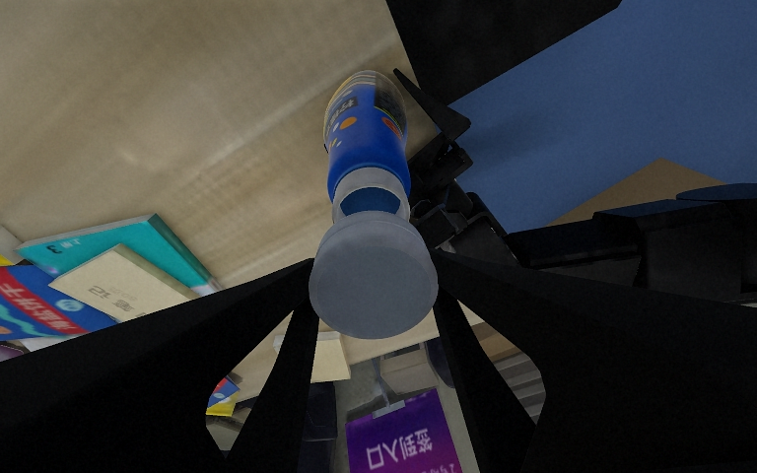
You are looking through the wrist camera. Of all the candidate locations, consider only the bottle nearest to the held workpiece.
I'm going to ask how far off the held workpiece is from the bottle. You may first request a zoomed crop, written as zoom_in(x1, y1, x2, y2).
zoom_in(260, 170, 490, 400)
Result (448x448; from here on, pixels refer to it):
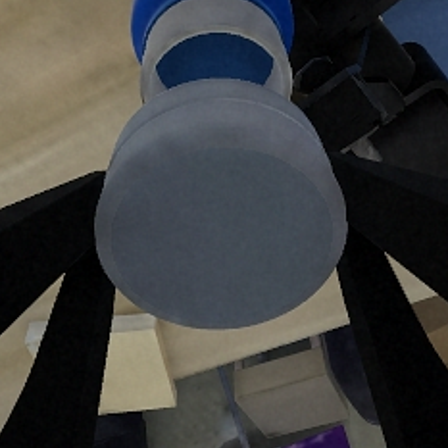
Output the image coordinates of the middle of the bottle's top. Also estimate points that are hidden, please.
(216, 92)
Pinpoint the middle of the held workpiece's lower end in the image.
(218, 176)
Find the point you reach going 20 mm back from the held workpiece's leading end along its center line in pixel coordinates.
(222, 243)
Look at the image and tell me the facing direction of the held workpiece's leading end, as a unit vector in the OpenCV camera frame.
[-0.05, -0.45, 0.89]
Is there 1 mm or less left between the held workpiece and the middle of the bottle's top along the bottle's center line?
No
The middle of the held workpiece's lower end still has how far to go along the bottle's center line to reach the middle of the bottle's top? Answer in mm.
24.1 mm
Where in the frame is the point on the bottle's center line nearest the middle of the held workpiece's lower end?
(221, 163)
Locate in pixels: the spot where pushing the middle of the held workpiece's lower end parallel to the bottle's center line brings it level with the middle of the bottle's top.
(214, 104)
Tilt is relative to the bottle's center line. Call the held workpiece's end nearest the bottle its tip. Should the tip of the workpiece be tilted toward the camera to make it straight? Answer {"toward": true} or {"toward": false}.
{"toward": true}
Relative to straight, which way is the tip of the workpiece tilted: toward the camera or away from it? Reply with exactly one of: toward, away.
away
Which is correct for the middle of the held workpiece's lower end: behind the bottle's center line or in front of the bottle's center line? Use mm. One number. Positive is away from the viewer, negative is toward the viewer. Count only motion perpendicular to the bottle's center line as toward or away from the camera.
3.2
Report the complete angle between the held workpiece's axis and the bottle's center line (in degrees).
11.2°
